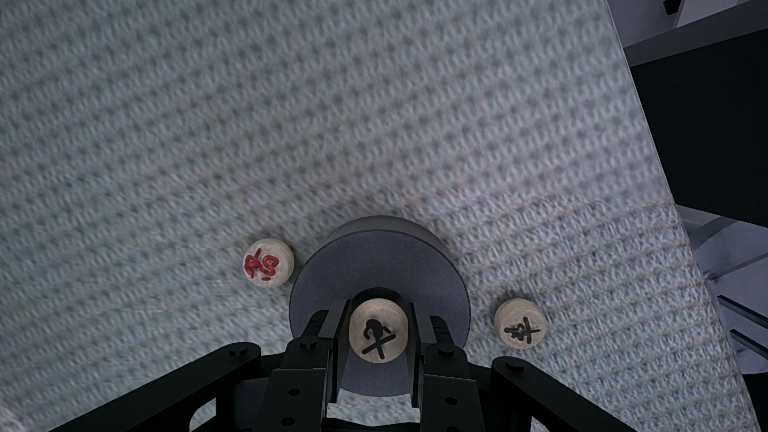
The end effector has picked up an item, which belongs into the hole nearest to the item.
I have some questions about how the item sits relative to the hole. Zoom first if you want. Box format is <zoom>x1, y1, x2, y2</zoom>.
<zoom>300, 250, 450, 400</zoom>
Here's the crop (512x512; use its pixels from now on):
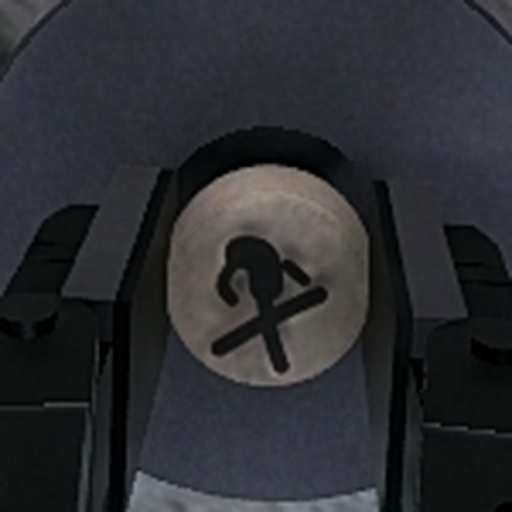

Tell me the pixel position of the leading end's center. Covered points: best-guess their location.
(270, 253)

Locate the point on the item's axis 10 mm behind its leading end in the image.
(267, 291)

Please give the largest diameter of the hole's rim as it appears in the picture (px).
225

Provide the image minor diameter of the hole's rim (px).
205

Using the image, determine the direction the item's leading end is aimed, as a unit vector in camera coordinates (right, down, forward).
[0.02, -0.14, 0.99]

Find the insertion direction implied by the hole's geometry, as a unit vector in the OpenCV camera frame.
[0.04, -0.22, 0.98]

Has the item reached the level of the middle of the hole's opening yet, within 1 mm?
No

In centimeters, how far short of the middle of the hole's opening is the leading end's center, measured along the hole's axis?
1.15 cm

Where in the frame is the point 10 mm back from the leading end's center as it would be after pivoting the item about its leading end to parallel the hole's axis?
(266, 296)

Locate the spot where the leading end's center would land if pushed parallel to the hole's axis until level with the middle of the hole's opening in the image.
(274, 210)

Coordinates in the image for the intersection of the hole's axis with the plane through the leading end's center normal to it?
(265, 277)

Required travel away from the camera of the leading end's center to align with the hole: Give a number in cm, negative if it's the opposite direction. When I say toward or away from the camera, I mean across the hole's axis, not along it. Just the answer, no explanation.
0.32

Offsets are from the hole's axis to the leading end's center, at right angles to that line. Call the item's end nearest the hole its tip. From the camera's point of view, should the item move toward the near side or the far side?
Toward the far side.

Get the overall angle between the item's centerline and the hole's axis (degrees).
4.3
